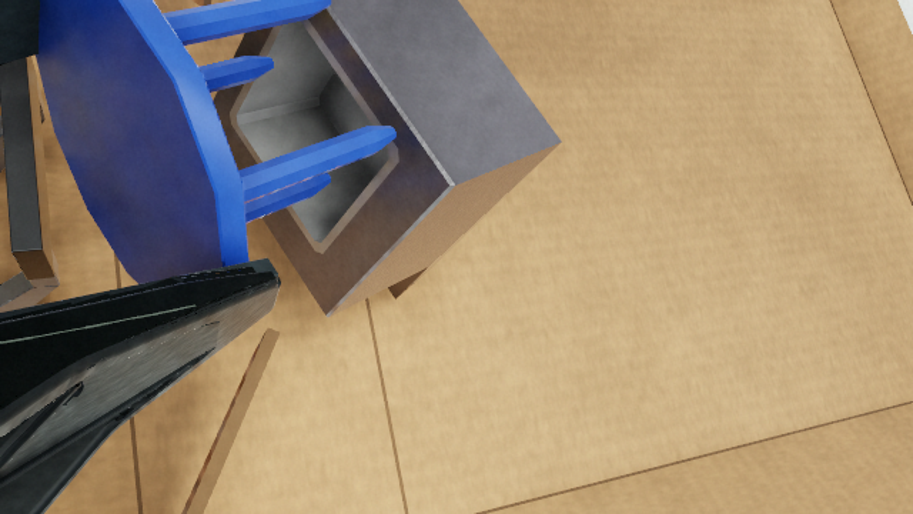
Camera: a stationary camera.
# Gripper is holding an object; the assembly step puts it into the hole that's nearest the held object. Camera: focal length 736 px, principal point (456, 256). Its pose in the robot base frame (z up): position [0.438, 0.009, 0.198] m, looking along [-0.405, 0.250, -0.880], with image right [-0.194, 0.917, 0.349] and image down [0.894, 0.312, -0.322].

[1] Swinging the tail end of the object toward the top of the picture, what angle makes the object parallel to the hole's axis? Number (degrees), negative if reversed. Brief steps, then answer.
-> Leading end at (328, 95)
30 mm back along its center line: (172, 142)
If it were straight, that would be at (176, 130)
The difference has a component of 10.2 px toward the bottom of the picture
At about 6.85 px/mm, that's 10.2 / 6.85 = 1.5 mm
Its tail end leans asin(1.5 / 30) = 3° that way, so its leading end points toward the top of the picture
Answer: 3

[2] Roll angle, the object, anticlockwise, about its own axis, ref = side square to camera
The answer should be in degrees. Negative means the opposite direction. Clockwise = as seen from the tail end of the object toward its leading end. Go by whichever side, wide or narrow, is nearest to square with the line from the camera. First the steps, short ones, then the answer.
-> Across its leading end, its midline runs from (294, 26) to (361, 163)
Square to the camera, that would run from (303, 19) to (352, 167)
So it's rolled about 14° anticlockwise
Answer: 14

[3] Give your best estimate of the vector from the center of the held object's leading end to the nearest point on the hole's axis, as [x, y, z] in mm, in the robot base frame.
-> [2.8, -3.1, -13.8]

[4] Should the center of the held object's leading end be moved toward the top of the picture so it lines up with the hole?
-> no

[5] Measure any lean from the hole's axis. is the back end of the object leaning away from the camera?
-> yes

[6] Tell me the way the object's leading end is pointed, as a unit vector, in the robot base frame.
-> [-0.72, 0.67, -0.19]

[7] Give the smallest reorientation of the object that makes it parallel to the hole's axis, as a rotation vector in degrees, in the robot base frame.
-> [-4, -4, 0]

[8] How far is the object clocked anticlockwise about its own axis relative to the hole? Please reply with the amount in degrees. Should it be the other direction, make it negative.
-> -14

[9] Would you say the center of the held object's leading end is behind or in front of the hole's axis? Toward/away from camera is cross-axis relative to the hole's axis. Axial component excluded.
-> in front

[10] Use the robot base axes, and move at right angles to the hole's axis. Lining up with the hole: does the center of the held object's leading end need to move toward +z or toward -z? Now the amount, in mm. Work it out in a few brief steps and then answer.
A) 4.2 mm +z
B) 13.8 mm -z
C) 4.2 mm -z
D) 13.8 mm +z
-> Move toward the bottom of the picture ≈ 6.0 mm, along [0.71, 0.57, -0.42]
Move away from the viewer ≈ 13.1 mm, along [-0.11, -0.50, -0.86]
z: 6.0 × -0.42 + 13.1 × -0.86 = -13.8 mm
Answer: B

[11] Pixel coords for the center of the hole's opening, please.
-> (305, 135)

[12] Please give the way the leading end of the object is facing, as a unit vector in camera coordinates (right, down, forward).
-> [0.69, -0.38, 0.62]

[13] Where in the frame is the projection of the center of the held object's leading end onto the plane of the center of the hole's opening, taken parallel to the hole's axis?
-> (339, 92)
